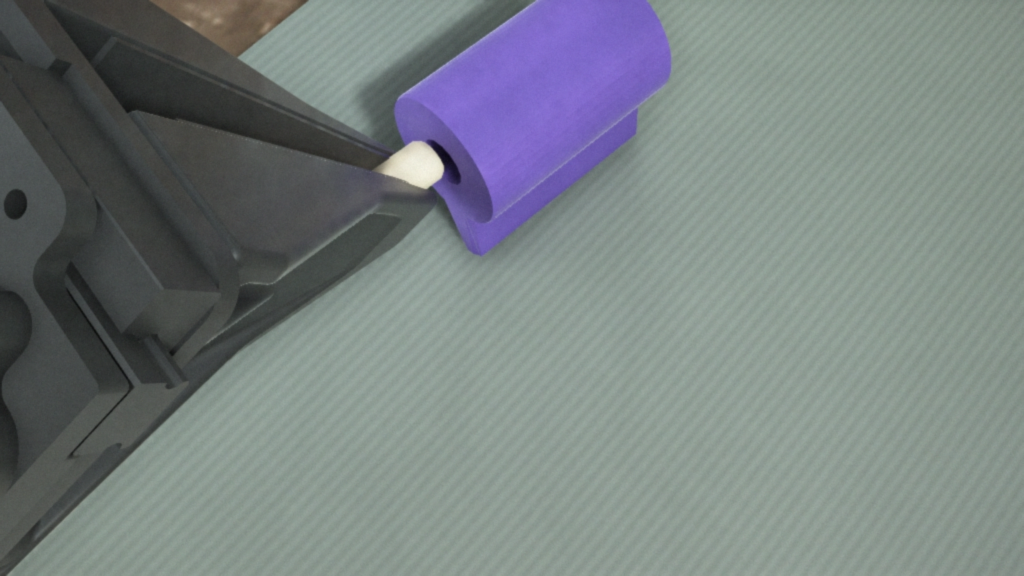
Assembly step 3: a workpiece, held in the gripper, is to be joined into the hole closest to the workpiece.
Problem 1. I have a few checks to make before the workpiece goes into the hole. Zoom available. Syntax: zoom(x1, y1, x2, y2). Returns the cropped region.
zoom(390, 90, 500, 200)
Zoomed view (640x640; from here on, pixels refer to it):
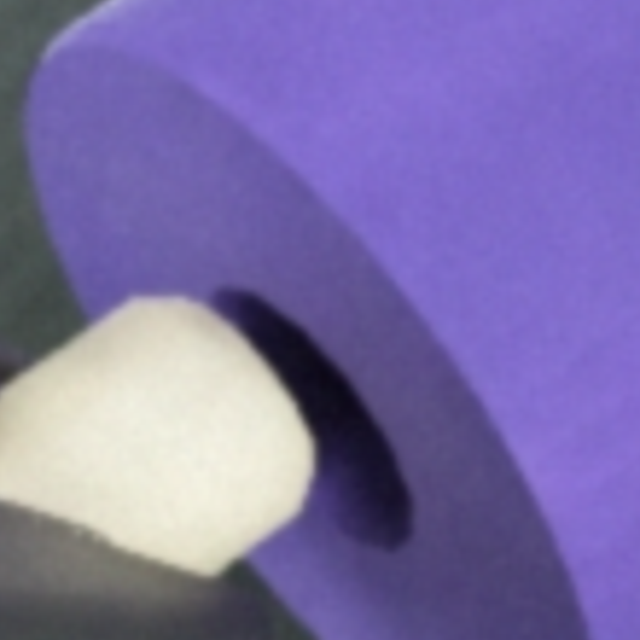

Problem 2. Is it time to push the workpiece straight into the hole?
No. Move the workpiece 1.8 mm down in the image. Then guide it straight in.

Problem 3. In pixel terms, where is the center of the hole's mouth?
(306, 420)

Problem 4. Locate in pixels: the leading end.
(254, 382)

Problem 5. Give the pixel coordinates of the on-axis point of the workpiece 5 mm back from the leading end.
(124, 474)

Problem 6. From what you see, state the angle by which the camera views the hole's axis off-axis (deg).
71

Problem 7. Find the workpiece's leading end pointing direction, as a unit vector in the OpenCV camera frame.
[0.75, -0.59, 0.30]

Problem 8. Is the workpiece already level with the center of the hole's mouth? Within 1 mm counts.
yes

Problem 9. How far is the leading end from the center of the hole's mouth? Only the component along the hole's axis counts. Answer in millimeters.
0.6 mm

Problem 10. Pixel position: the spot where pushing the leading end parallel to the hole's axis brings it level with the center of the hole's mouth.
(269, 371)
